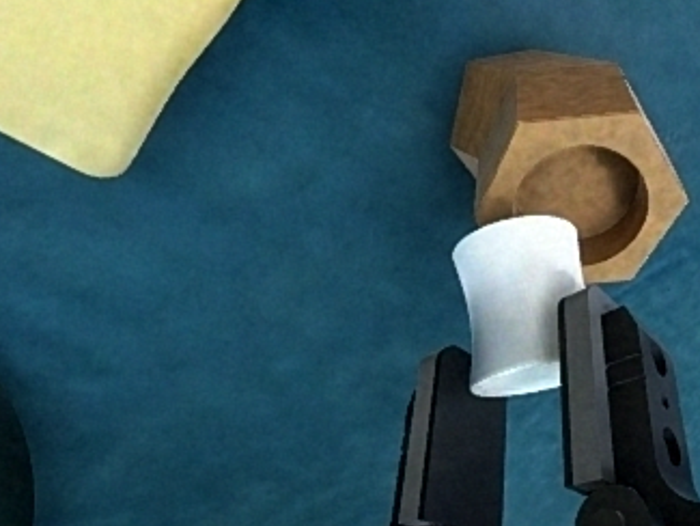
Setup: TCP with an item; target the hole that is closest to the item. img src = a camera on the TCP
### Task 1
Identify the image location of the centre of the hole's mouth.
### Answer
(581, 210)
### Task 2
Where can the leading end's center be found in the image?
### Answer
(515, 247)
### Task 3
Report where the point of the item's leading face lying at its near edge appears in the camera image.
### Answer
(513, 218)
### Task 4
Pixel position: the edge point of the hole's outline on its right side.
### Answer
(649, 203)
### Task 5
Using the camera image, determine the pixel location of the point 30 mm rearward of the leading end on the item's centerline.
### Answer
(543, 375)
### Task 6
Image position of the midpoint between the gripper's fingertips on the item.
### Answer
(529, 366)
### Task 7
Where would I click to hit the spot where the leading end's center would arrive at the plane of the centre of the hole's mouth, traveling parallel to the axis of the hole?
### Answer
(515, 226)
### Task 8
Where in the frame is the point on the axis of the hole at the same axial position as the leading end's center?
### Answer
(585, 231)
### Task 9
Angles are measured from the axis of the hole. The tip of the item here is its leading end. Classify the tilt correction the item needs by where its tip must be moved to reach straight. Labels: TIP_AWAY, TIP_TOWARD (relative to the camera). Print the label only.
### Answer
TIP_AWAY
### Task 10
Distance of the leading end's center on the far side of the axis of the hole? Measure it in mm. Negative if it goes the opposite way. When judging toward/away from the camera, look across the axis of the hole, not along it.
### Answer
2.2
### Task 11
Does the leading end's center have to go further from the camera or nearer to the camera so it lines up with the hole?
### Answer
Nearer
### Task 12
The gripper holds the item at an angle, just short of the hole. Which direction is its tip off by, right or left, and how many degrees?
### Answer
Left, 6.6 degrees
